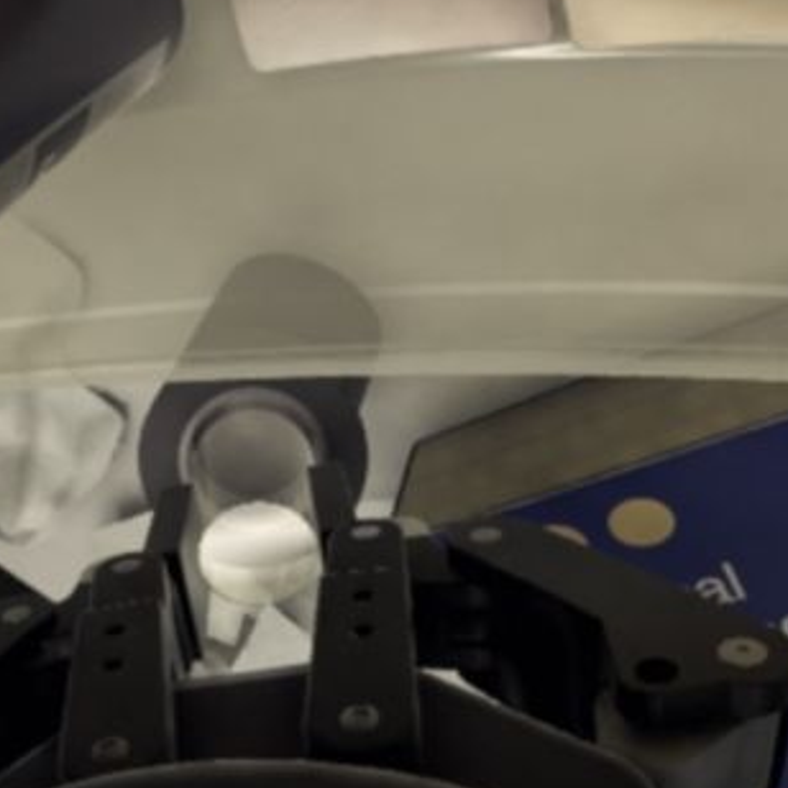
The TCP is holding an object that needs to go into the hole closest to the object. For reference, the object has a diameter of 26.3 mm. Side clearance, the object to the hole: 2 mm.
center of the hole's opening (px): x=253, y=461
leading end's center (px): x=253, y=464
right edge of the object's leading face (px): x=312, y=464
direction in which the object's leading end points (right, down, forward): [-0.03, -0.53, 0.85]
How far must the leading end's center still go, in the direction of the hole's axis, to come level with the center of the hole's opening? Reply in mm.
Can't tell exactly from nearly end-on: about 1 to 23 mm. A side view would settle it.
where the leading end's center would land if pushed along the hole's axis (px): x=253, y=459
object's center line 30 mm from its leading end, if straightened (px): x=252, y=503
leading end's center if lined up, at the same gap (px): x=253, y=466
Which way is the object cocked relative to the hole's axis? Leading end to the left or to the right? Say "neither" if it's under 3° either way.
neither
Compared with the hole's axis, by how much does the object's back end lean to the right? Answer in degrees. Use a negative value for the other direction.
2
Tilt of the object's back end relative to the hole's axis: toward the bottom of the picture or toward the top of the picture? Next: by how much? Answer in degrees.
down, 11°
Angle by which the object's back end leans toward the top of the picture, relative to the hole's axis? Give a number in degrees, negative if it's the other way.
-11
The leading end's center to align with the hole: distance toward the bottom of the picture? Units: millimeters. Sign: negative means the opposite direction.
0.3
